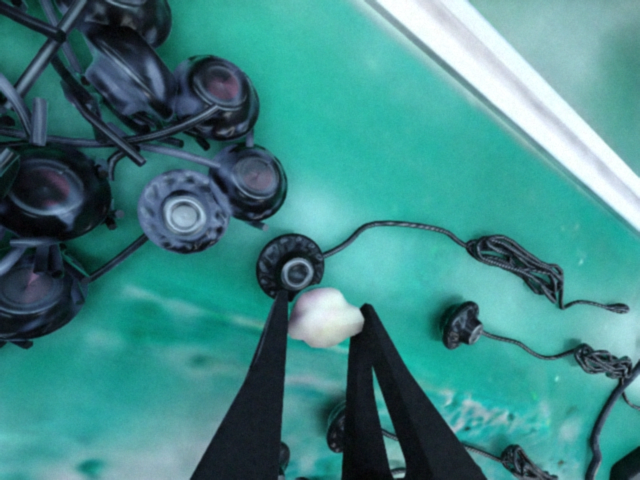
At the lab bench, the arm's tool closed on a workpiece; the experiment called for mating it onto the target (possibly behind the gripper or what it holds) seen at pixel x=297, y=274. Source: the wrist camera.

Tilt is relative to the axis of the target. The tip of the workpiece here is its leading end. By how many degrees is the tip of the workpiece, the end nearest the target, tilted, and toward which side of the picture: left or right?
12° to the right
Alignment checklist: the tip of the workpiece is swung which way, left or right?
right
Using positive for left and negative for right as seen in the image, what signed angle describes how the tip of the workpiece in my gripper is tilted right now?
-12°
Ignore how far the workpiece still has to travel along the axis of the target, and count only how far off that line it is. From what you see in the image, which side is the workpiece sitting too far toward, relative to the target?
The left
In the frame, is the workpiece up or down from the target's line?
It's down from the line in the frame.
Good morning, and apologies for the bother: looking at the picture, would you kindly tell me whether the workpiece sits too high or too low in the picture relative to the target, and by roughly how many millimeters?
Too low, by 6.7 mm
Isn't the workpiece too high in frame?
No
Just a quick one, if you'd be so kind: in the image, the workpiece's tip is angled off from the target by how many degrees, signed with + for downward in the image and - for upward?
-3°
